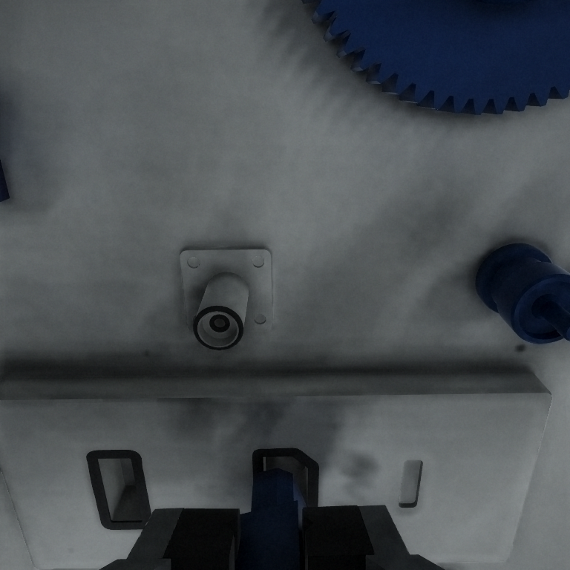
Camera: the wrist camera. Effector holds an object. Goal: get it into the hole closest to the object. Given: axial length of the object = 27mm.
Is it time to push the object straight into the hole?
Yes. It's lined up and straight, so slide it straight in.
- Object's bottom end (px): (284,498)
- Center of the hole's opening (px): (285,488)
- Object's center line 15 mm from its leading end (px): (285,564)
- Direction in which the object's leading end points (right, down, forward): [-0.01, -0.40, 0.91]
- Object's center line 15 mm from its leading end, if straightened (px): (285,563)
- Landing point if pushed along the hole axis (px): (284,489)
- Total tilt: 0°
